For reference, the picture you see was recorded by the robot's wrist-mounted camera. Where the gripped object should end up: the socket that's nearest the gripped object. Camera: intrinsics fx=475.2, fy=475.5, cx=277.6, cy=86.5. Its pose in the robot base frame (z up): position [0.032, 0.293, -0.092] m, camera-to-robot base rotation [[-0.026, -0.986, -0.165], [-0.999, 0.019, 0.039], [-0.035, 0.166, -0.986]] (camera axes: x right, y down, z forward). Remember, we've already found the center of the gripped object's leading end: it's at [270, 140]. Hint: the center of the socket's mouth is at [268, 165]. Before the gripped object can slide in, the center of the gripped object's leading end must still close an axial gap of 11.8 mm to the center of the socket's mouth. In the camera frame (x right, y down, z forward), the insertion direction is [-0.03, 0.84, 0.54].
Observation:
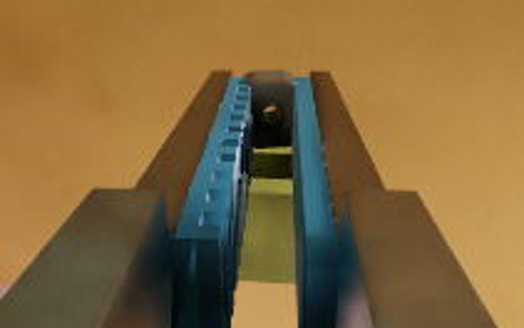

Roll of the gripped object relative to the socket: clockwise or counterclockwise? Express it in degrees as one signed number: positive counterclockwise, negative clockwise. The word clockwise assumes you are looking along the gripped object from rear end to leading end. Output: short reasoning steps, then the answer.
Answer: Across its leading end, its midline runs from [245, 142] to [295, 139]
Matched to the socket, that would run from [245, 140] to [295, 141]
So it's rolled about 10° counterclockwise
Answer: 10
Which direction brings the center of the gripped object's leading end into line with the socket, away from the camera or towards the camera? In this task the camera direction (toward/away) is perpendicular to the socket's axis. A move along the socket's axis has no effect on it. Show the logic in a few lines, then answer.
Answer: Leading end at [270, 140], socket at [268, 165]
Gap along the axis ≈ 11.8 mm
Pushed straight in, it lands at [269, 188]
Its miss has a component of 22.8 px towards the camera
Scale that way ≈ 3.47 px/mm
Offset = 22.8 / 3.47 = 6.6 mm
Answer: Away
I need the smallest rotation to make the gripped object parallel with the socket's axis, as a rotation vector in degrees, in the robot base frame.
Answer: [0, -13, -2]
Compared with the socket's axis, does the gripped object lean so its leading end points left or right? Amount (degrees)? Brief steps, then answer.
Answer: Leading end at [270, 140]
10 mm back along its center line: [270, 88]
If it were straight, that would be at [271, 94]
The difference has a component of 1.3 px left
At about 5.81 px/mm, that's 1.3 / 5.81 = 0.2 mm
Its rear end leans asin(0.2 / 10) = 1° that way, so its leading end points right
Answer: 1° right
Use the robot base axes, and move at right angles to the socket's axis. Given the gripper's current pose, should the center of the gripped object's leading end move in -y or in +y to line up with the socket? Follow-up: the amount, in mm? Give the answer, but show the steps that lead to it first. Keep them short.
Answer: Move right ≈ -0.2 mm, along [-0.05, -1.00, -0.05]
Move away from the camera ≈ 6.6 mm, along [0.39, 0.02, -0.92]
y: -0.2 × -1.0 + 6.6 × 0.02 = 0.3 mm
Answer: 0.3 mm +y
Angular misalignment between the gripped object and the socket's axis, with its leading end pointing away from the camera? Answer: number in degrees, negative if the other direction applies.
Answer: -13
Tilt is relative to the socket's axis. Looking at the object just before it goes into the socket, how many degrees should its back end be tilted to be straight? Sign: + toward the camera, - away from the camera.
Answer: +13°
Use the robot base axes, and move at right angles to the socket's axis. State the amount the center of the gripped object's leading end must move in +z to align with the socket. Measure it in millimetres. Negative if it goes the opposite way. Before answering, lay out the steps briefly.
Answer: Move right ≈ -0.2 mm, along [-0.05, -1.00, -0.05]
Move away from the camera ≈ 6.6 mm, along [0.39, 0.02, -0.92]
z: -0.2 × -0.05 + 6.6 × -0.92 = -6.1 mm
Answer: -6.1
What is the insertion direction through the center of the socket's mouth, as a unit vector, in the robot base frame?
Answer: [-0.92, 0.06, -0.39]
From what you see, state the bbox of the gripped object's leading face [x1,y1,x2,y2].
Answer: [244, 131, 298, 151]
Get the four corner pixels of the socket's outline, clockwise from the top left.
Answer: [245, 151], [294, 153], [293, 180], [241, 177]
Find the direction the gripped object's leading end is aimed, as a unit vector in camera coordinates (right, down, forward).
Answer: [0.00, 0.94, 0.33]
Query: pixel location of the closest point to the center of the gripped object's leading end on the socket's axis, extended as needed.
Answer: [269, 119]
